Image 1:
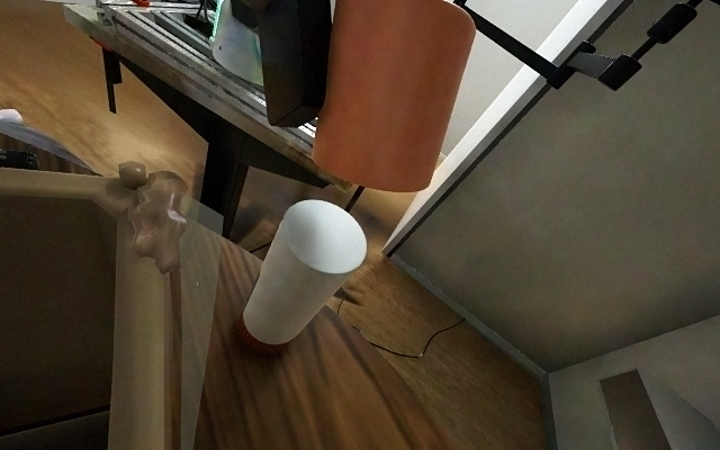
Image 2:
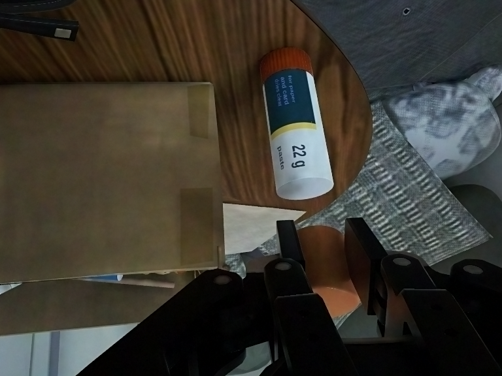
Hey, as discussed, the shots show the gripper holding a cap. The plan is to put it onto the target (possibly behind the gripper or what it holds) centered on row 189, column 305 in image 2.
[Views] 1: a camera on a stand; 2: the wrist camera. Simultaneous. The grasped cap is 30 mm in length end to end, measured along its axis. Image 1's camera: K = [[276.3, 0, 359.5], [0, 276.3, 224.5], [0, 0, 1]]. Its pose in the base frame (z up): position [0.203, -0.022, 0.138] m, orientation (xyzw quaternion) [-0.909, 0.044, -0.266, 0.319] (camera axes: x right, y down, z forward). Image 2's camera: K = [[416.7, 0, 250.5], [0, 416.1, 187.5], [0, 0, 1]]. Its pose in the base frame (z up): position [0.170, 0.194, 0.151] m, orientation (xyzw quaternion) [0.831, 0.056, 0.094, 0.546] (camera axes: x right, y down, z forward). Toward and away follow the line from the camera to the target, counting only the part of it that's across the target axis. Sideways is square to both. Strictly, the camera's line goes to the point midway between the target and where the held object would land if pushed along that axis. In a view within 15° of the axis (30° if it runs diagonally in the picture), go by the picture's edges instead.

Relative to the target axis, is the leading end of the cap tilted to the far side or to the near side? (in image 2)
far side

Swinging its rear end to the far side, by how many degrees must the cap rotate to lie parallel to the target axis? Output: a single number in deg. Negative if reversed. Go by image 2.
+23

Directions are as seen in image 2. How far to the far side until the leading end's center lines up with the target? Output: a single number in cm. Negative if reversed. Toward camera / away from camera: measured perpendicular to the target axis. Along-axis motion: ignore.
0.0
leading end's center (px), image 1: (371, 167)
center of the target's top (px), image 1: (327, 233)
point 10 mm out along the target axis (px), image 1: (341, 212)
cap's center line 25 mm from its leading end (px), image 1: (402, 41)
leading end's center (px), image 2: (313, 244)
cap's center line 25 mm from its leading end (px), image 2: (322, 294)
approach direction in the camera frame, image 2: [-0.10, -0.92, 0.39]
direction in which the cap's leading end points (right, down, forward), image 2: [-0.03, -0.71, 0.71]
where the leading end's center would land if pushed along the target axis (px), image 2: (305, 189)
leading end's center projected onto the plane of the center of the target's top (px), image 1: (327, 234)
